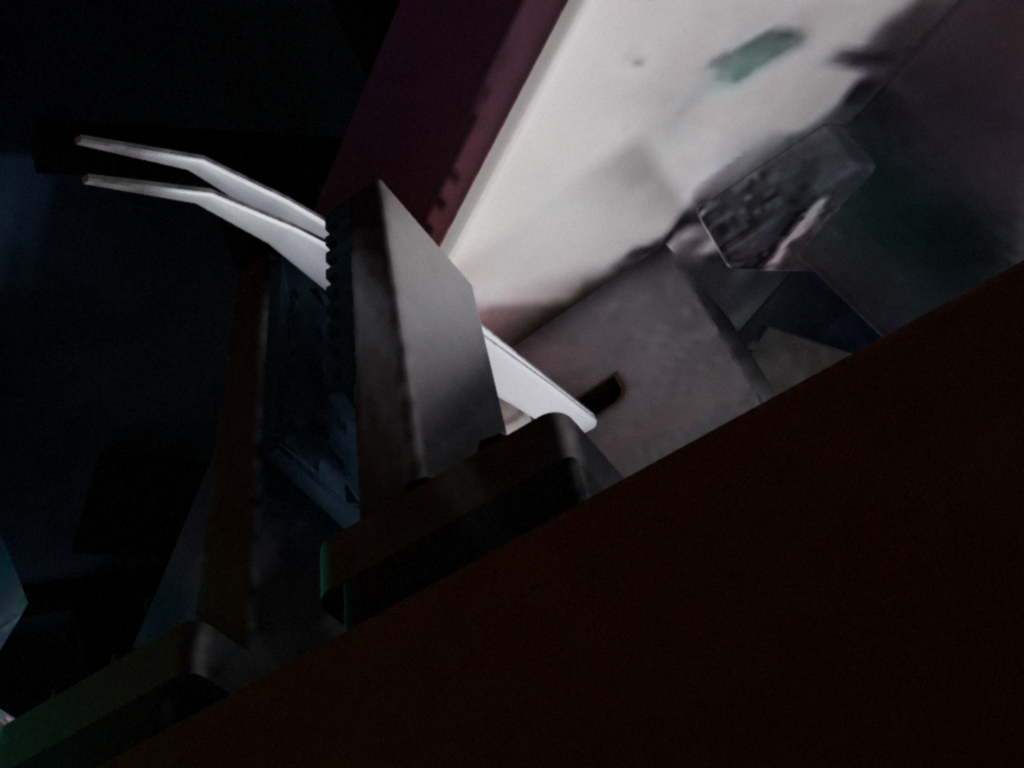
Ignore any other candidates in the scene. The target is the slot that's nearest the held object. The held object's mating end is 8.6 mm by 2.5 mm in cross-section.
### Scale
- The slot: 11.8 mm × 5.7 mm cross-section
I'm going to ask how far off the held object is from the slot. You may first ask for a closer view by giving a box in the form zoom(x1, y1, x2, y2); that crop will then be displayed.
zoom(470, 340, 670, 540)
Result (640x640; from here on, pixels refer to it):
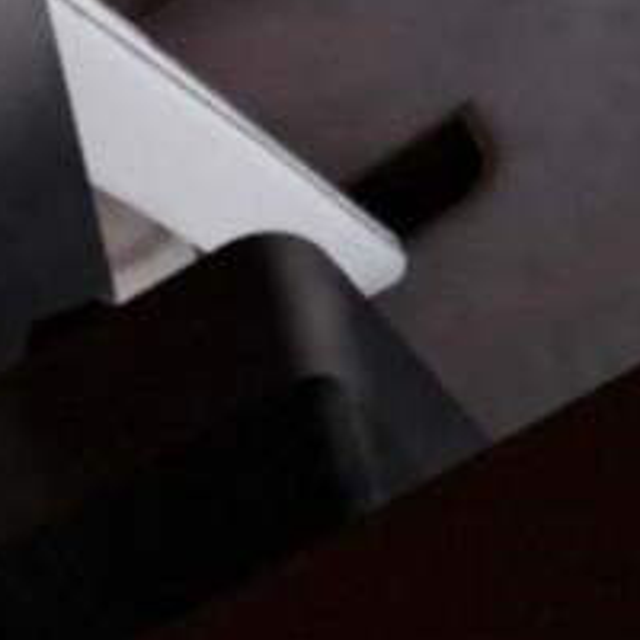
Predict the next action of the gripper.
Roll the held object 6° counterclockwise, as seen from its tail end. Move the held object 2 mm left and 11 mm up in the image. Then slide it straight in.
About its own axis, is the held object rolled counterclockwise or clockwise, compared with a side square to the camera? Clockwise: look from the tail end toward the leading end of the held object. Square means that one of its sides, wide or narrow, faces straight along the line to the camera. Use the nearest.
clockwise
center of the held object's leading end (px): (361, 284)
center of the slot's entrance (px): (407, 191)
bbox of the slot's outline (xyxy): [322, 119, 481, 258]
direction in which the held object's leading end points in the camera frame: [0.44, 0.28, 0.85]
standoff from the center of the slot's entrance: 13 mm
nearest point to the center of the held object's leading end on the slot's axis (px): (333, 136)
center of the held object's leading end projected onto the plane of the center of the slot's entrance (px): (435, 334)
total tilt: 2°
